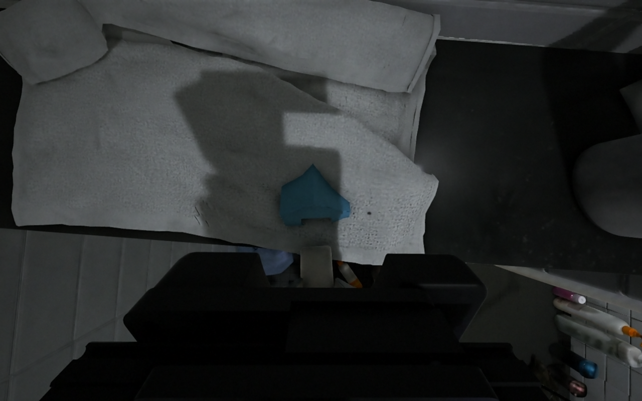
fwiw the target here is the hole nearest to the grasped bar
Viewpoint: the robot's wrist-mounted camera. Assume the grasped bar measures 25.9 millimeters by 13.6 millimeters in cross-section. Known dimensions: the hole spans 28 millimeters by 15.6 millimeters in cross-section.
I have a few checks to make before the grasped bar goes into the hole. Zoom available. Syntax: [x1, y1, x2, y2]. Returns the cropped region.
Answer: [260, 200, 380, 320]
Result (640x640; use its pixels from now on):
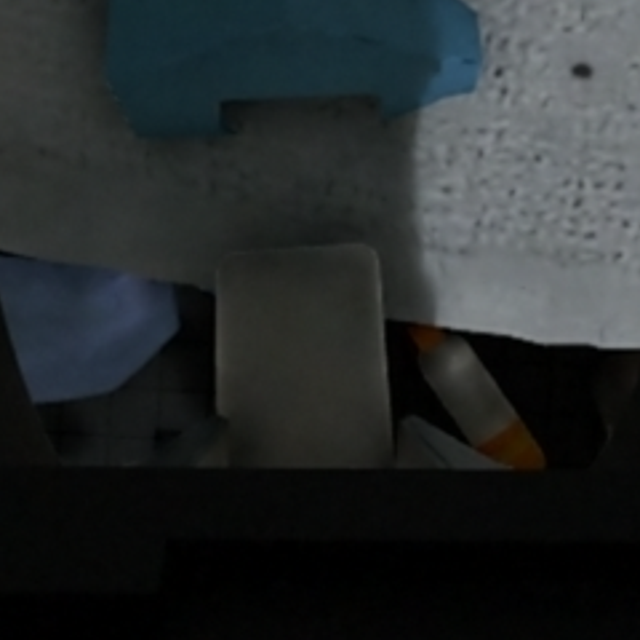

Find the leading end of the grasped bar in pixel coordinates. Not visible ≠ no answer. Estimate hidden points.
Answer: (299,255)

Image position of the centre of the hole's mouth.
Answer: (298,115)

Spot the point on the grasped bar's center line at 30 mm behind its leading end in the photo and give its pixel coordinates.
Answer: (307,456)

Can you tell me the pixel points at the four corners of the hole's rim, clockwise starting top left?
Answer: (209,100), (383,92), (381,128), (220,135)

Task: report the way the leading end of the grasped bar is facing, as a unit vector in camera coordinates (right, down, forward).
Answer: [-0.06, -0.86, 0.50]

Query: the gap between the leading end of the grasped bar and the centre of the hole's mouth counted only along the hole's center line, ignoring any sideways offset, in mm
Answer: 21.7 mm

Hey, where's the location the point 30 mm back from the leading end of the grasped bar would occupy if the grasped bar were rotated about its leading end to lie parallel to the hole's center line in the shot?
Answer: (303,457)

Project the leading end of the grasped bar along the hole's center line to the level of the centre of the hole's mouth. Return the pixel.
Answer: (296,128)

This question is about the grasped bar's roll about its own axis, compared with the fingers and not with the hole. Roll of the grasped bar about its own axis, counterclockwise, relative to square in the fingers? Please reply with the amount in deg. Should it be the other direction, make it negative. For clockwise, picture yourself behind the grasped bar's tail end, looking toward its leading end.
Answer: 6.1

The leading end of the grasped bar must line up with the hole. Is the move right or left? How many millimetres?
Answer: right, 0.5 mm

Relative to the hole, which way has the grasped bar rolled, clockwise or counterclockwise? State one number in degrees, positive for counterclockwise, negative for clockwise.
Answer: 3.5

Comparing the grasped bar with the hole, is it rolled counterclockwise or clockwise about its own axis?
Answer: counterclockwise

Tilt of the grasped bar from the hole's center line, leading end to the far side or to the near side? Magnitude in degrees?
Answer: far side, 2.2°

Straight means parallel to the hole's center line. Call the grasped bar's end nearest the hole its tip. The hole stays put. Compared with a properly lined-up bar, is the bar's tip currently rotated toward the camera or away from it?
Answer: The tip is rotated 2.2° away from the camera.

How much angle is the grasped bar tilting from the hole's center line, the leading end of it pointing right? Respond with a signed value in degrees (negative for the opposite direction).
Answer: -1.2

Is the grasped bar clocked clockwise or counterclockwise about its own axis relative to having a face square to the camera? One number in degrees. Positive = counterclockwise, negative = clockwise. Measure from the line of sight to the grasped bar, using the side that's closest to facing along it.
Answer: 5.6

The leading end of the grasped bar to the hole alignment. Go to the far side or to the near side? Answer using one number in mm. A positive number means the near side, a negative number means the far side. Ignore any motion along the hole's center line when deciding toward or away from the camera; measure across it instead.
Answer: 6.3

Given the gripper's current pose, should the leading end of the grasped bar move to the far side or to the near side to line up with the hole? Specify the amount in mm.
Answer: near side, 6.3 mm
